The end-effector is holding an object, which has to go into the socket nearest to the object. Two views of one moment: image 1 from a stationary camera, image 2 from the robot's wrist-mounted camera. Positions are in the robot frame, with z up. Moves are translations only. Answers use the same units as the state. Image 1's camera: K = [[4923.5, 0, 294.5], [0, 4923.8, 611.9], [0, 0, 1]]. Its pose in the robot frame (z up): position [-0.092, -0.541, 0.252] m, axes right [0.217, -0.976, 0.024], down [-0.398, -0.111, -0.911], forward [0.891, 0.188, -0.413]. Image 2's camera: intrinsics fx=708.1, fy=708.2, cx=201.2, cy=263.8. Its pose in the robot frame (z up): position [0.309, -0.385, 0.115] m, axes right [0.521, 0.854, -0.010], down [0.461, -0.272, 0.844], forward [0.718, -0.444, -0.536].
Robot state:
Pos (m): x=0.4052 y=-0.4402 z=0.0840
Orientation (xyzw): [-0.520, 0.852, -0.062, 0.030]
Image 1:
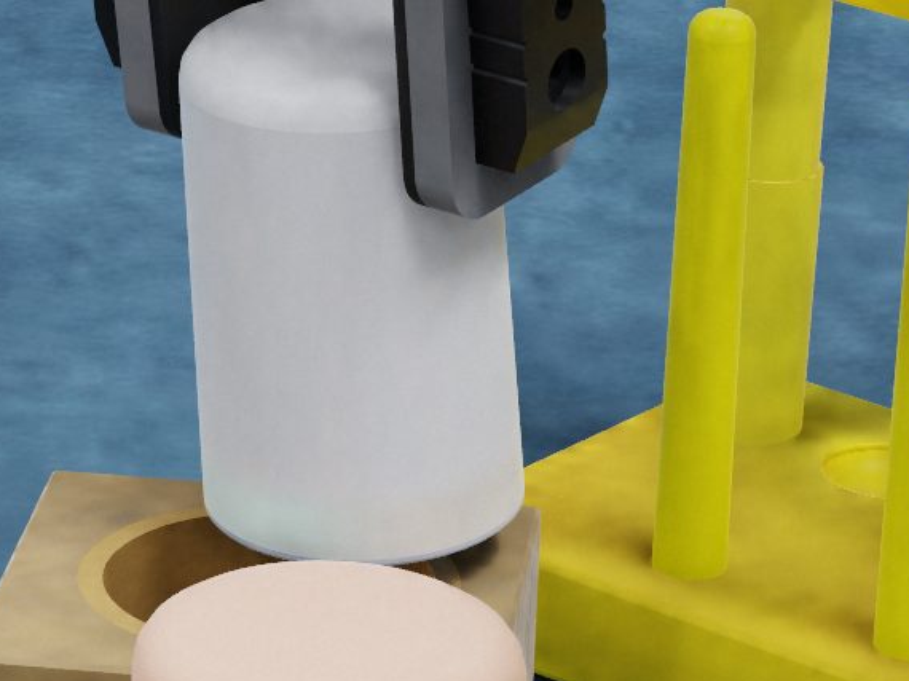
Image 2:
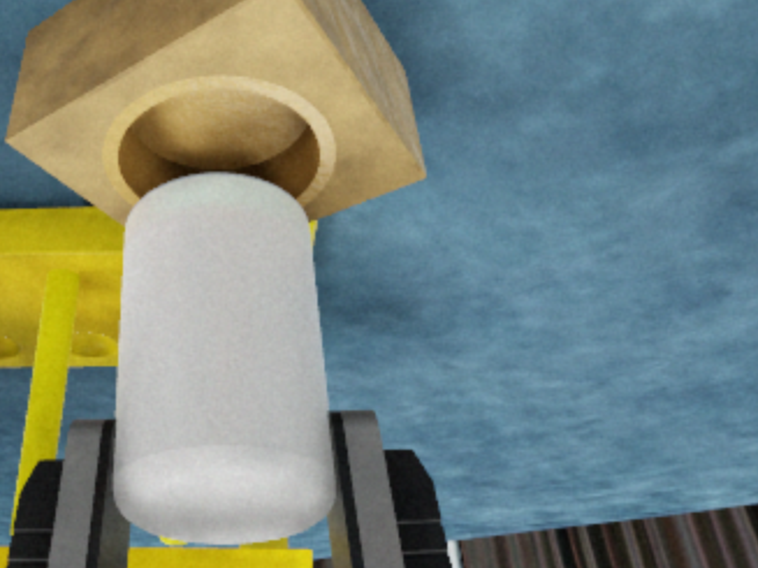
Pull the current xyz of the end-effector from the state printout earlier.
x=0.4052 y=-0.4402 z=0.0840
